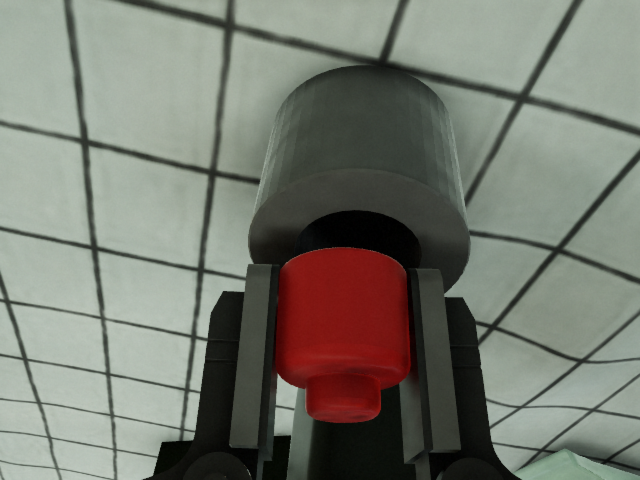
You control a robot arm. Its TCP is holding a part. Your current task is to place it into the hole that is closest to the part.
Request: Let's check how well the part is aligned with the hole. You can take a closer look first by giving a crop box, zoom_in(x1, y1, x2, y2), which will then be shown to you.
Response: zoom_in(160, 120, 520, 480)
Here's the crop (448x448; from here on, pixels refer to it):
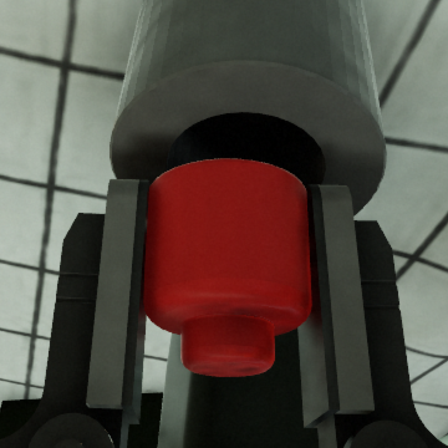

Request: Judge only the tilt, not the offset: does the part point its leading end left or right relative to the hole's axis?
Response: left

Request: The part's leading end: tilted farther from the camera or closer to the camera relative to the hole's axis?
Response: closer

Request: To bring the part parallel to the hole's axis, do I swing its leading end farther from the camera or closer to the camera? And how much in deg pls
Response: farther, 14 deg
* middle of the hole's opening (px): (245, 169)
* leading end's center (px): (226, 194)
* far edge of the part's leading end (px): (225, 225)
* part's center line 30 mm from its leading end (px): (227, 365)
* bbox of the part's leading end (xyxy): [147, 155, 306, 225]
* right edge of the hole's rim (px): (325, 173)
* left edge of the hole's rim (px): (166, 165)
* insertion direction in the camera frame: [0.07, -0.73, 0.68]
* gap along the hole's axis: 7 mm
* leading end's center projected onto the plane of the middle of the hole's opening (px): (228, 166)
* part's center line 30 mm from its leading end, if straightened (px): (217, 349)
